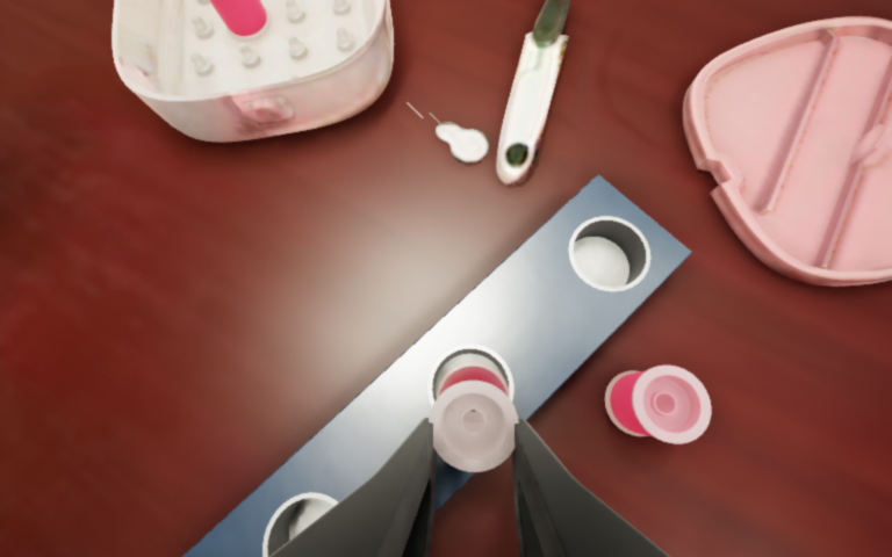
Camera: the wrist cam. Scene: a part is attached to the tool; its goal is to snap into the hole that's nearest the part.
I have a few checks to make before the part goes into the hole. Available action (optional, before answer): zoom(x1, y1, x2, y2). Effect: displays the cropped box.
zoom(360, 310, 560, 510)
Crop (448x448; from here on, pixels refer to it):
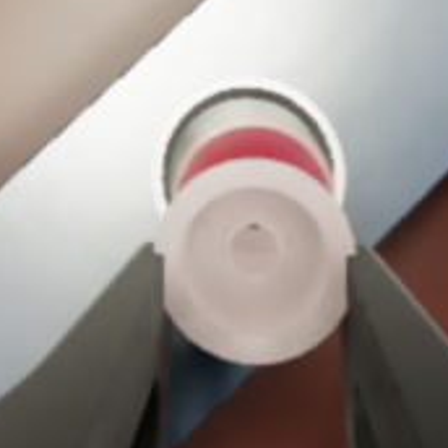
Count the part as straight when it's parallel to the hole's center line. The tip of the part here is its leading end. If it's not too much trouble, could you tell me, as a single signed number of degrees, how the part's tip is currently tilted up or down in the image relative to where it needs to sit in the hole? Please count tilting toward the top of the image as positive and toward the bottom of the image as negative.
+16°
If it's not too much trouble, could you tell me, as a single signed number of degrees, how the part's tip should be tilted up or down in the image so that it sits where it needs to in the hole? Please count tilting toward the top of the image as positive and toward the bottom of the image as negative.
-16°
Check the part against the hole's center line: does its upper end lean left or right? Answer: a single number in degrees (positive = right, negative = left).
-1
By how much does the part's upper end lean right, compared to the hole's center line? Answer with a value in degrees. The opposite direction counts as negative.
-1
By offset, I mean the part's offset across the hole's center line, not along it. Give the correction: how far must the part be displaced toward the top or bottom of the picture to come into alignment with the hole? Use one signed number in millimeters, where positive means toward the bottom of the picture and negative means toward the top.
-3 mm
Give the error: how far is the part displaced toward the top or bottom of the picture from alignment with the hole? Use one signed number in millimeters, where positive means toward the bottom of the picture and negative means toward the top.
+3 mm
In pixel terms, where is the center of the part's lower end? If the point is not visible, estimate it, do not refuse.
(253, 194)
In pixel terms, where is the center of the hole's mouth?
(247, 173)
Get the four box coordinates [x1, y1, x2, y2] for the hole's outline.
[161, 86, 334, 265]
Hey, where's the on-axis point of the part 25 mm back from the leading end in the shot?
(254, 254)
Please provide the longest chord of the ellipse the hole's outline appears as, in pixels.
179 px
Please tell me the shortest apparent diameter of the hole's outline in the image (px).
172 px
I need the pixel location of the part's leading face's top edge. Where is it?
(252, 113)
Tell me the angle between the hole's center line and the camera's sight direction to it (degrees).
2°
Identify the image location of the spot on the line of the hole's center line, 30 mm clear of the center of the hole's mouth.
(249, 166)
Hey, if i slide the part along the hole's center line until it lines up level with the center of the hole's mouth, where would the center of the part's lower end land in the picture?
(253, 195)
